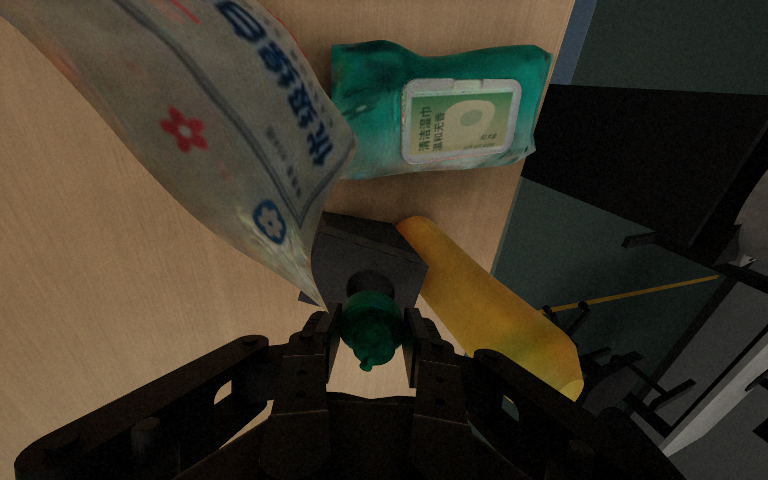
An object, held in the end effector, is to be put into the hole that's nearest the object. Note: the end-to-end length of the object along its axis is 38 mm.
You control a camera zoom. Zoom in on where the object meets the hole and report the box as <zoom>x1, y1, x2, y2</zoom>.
<zoom>290, 250, 450, 410</zoom>
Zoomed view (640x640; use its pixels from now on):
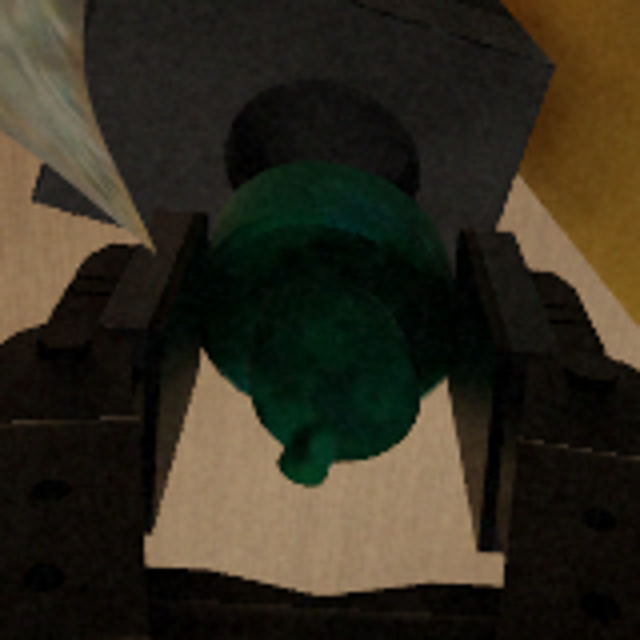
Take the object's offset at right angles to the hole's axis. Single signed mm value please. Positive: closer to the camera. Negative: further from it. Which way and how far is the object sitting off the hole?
4
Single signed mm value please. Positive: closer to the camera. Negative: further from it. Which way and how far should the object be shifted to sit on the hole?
-4
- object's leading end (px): [331, 261]
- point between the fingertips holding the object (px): [329, 311]
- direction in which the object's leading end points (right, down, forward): [-0.05, -0.15, 0.99]
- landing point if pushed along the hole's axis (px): [327, 142]
